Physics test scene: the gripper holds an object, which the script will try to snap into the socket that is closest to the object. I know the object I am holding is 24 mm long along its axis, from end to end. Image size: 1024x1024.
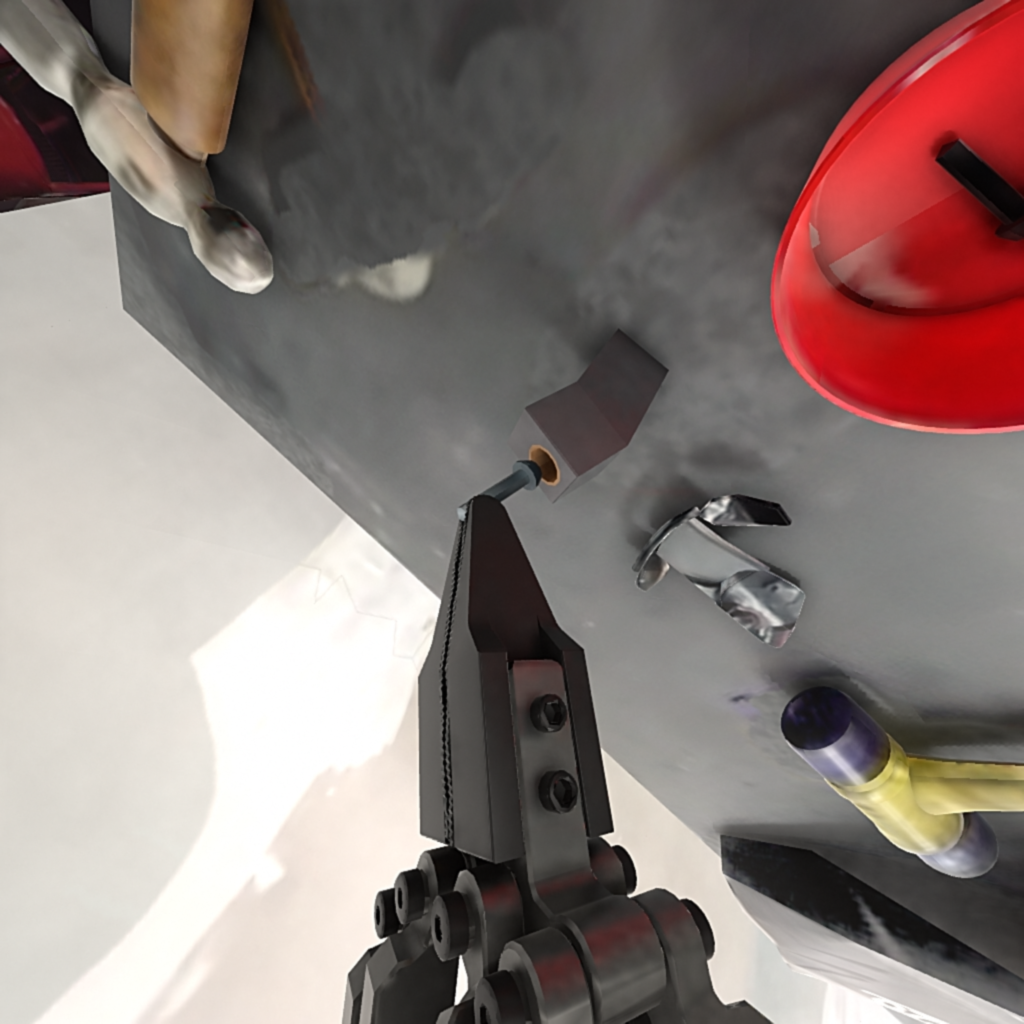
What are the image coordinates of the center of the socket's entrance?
(543, 465)

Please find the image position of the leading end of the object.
(535, 469)

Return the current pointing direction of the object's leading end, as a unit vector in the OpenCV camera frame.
[0.69, -0.48, 0.54]

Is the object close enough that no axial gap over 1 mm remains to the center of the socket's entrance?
No

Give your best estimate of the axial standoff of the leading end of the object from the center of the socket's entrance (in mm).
6.0 mm

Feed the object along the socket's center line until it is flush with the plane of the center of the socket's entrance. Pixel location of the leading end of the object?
(553, 458)

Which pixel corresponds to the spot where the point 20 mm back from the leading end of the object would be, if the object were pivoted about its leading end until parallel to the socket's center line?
(465, 509)

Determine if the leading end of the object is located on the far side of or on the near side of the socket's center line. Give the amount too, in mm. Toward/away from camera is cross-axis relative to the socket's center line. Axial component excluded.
Near side, 5.3 mm

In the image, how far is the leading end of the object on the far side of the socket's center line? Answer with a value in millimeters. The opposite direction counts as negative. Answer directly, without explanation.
-5.3

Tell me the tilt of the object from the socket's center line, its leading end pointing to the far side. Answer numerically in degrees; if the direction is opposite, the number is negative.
7

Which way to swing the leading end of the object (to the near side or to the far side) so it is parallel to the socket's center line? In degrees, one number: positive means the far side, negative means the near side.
-7
